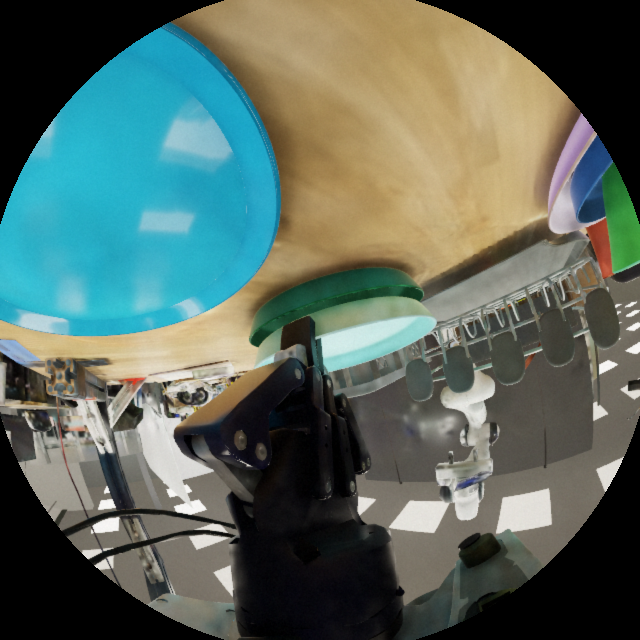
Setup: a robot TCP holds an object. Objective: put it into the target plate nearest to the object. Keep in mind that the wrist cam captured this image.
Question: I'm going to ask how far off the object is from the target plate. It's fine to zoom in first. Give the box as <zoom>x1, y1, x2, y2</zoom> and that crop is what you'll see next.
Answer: <zoom>150, 180, 480, 510</zoom>
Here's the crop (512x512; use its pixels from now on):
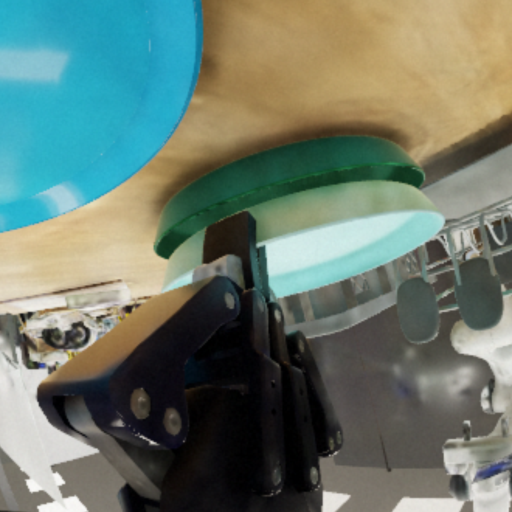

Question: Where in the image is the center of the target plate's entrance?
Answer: (292, 223)

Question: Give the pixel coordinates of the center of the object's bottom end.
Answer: (298, 241)

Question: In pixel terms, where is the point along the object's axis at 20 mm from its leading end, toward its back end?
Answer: (306, 269)

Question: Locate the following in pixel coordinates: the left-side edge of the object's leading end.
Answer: (179, 273)

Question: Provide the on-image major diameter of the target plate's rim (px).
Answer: 275 px

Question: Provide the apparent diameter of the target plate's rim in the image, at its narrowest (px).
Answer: 61 px

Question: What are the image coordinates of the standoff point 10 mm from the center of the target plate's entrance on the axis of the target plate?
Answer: (296, 238)

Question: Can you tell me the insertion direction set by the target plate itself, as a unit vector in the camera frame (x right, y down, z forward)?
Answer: [-0.25, -0.94, 0.24]

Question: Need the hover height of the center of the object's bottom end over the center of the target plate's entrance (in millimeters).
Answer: 12 mm

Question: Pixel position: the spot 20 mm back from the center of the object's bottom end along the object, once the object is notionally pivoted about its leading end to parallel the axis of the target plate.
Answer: (306, 270)

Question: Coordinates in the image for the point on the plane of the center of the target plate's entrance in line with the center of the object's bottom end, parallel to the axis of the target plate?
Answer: (292, 223)

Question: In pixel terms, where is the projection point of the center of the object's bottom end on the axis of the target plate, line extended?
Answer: (297, 241)

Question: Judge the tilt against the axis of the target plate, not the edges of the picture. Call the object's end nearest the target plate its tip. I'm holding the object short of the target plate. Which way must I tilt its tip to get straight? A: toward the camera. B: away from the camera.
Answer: A

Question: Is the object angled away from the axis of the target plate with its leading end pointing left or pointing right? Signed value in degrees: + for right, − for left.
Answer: 0

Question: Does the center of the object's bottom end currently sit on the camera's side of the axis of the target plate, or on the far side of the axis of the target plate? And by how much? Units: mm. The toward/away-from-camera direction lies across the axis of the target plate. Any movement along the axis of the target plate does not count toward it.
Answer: Can't tell exactly from this view: somewhere between 7 mm to the camera's side and 15 mm to the far side. I'd look again from closer, or from another side.
